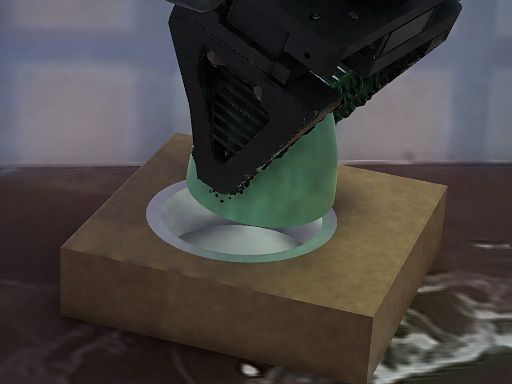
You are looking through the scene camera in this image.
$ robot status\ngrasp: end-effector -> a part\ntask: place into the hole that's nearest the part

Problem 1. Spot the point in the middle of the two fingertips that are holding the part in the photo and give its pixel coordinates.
(255, 160)

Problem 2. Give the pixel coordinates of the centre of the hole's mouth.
(241, 215)

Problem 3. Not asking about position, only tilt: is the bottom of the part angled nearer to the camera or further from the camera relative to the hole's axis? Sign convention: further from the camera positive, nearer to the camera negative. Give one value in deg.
4.0

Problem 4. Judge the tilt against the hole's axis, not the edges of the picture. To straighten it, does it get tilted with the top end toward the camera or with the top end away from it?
Top away

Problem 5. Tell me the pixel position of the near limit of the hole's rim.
(239, 254)

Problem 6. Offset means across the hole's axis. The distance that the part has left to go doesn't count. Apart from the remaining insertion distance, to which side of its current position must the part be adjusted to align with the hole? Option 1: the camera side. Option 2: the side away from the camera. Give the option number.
1

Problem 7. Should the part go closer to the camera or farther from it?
Closer

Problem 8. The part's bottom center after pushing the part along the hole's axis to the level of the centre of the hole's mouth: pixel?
(259, 211)

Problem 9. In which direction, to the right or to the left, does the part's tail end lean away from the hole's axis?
right

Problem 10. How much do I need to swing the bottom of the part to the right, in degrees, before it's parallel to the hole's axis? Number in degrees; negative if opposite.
4.4

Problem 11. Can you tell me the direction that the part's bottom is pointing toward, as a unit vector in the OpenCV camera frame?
[-0.13, 0.85, 0.51]

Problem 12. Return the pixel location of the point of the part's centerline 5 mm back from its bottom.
(262, 176)

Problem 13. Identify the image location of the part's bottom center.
(260, 187)

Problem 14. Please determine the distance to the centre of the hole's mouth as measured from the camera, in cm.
64.7 cm

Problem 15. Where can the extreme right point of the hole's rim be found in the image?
(322, 220)
